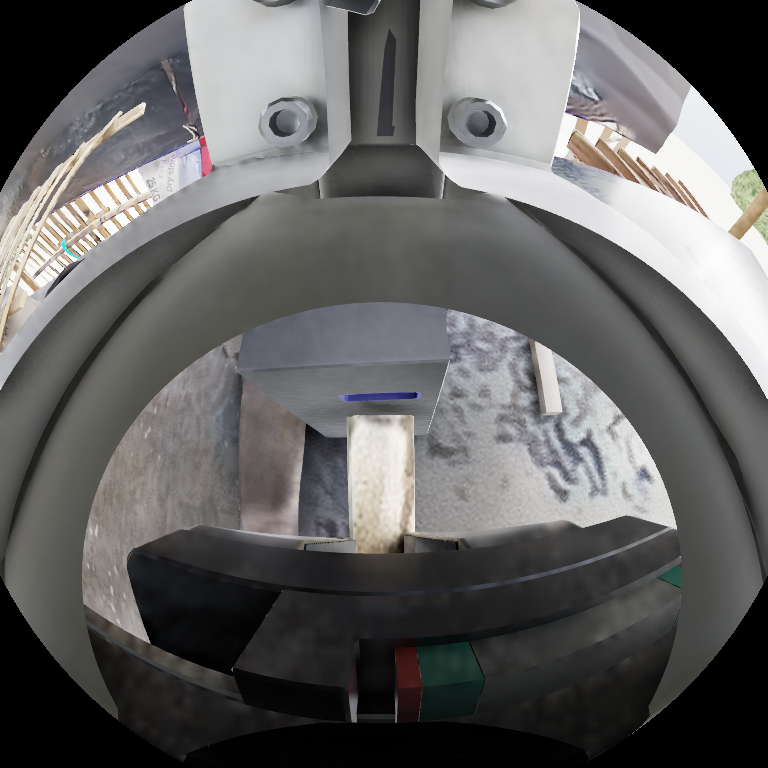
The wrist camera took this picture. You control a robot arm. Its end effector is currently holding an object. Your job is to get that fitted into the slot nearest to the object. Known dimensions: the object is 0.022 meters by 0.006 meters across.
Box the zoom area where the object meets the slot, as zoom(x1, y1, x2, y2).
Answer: zoom(210, 320, 480, 590)
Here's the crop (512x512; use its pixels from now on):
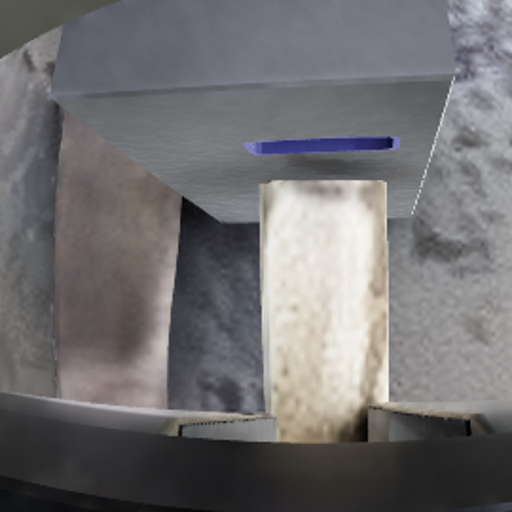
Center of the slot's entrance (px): (322, 145)
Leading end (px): (323, 181)
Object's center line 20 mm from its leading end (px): (325, 295)
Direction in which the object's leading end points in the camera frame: [-0.02, -0.99, 0.14]
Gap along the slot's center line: 3.8 mm
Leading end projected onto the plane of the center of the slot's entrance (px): (323, 160)
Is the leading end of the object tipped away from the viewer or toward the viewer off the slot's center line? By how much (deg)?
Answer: 12.8° toward
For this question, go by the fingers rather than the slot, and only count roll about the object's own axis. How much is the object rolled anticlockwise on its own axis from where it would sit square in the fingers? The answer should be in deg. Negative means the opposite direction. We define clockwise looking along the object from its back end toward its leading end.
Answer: -18.5
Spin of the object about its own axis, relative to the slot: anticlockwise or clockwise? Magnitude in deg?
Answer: 23.2° clockwise
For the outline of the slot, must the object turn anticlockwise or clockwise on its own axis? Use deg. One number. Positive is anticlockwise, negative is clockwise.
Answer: +23.2
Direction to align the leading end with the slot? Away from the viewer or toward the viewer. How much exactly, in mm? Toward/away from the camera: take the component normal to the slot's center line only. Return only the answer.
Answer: 8.4 mm toward
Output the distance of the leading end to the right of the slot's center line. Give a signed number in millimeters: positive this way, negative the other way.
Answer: +0.2
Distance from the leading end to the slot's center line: 8.4 mm
